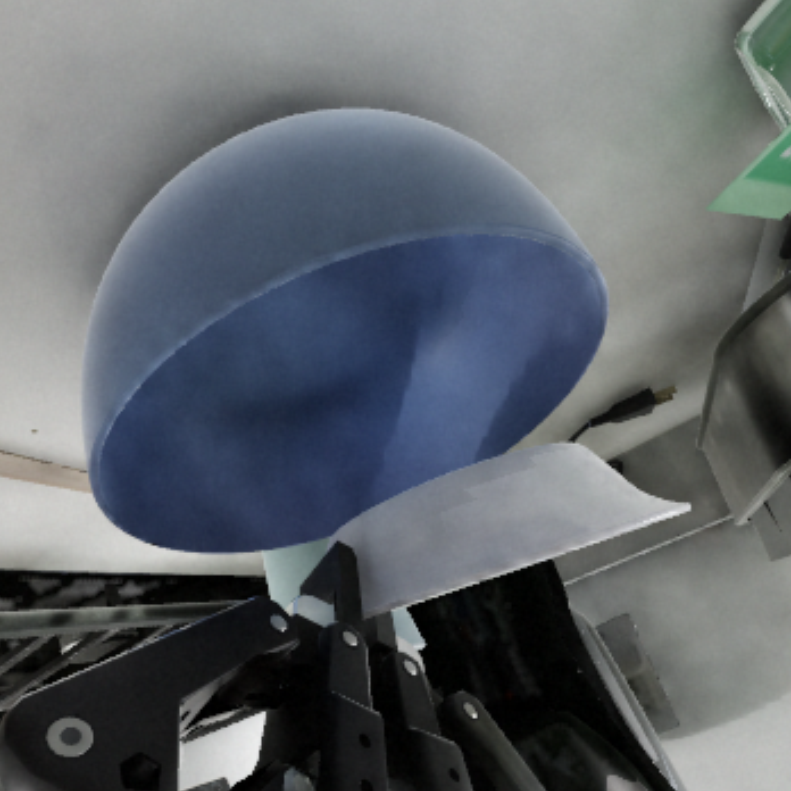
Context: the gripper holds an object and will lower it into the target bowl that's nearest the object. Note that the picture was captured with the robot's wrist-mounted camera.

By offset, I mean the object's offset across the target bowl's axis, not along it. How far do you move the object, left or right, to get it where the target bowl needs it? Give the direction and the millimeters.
23.5 mm left
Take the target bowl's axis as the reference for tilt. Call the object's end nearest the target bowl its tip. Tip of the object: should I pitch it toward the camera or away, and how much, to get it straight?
Away, 7°
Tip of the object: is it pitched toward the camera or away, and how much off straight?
Toward, 7°
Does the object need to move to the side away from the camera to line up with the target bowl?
No
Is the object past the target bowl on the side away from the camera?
Yes
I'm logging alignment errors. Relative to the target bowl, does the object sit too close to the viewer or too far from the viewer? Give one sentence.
It sits too far from the viewer.
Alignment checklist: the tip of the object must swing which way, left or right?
left
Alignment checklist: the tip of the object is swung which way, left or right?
right
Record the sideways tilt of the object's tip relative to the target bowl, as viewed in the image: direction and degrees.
Right, 3°
